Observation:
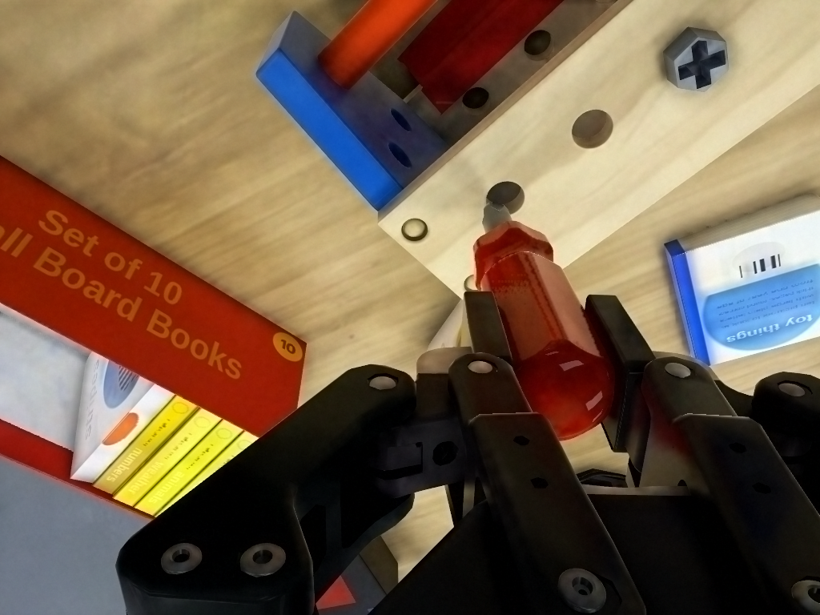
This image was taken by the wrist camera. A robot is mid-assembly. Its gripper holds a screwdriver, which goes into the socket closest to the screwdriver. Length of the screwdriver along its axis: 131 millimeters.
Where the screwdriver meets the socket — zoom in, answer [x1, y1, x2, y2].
[400, 140, 540, 280]
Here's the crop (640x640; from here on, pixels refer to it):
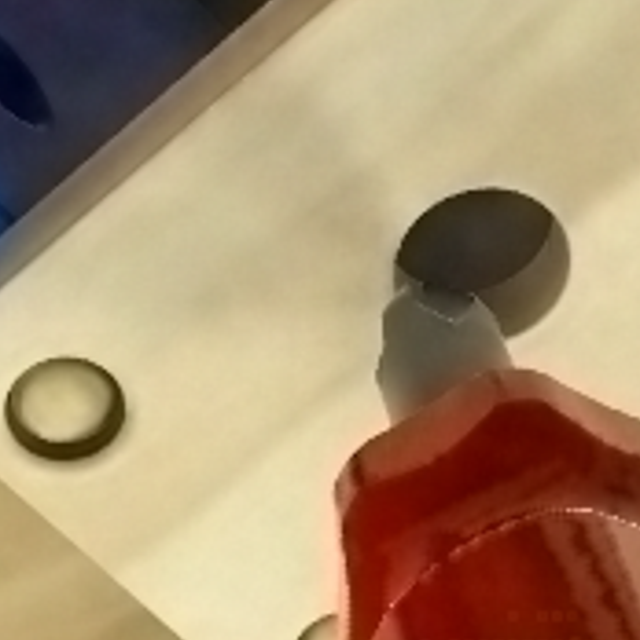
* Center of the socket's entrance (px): (482, 268)
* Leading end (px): (419, 303)
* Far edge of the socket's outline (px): (500, 341)
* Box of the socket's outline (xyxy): [394, 189, 569, 344]
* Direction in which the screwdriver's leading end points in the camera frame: [0.00, -0.44, 0.90]
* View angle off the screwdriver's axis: 19 deg
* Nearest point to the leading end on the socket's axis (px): (492, 305)
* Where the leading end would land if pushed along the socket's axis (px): (410, 267)
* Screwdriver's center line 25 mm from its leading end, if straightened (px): (457, 463)
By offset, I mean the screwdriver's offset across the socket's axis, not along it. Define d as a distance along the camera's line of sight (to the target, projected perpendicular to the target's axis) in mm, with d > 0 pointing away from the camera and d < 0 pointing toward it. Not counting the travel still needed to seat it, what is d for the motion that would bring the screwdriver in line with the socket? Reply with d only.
2.0
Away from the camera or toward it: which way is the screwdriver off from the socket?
toward
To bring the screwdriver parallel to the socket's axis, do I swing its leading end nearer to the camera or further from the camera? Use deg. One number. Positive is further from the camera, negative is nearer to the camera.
-11
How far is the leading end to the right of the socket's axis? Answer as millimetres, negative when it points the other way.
-5.8
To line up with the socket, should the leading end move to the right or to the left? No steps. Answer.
Right
